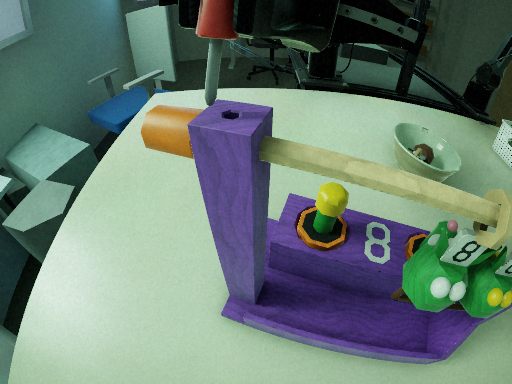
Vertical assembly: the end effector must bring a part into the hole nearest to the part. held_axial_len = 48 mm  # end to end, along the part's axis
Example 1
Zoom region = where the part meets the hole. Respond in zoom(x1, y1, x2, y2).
zoom(130, 10, 270, 150)
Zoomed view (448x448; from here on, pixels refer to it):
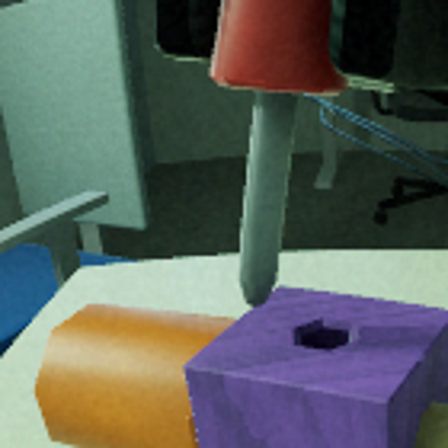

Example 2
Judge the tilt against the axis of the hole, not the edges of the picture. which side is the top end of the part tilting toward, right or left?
right

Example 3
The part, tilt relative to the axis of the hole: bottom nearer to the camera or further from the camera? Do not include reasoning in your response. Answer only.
Nearer

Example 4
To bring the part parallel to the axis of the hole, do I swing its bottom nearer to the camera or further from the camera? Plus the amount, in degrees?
5° further

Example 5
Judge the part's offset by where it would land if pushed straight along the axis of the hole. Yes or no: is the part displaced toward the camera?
No

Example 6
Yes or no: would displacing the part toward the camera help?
Yes

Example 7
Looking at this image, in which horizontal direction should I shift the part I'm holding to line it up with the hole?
To the right.

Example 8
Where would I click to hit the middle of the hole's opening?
x=325, y=333

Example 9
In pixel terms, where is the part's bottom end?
x=255, y=304

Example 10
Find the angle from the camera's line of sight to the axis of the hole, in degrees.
63

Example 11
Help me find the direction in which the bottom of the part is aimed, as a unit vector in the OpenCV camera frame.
[-0.16, 0.77, 0.62]

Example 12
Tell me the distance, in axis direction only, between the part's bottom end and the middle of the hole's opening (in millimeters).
4

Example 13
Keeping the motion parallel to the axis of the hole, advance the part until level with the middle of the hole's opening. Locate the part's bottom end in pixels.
x=258, y=332

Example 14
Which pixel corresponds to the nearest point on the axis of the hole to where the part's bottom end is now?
x=324, y=305
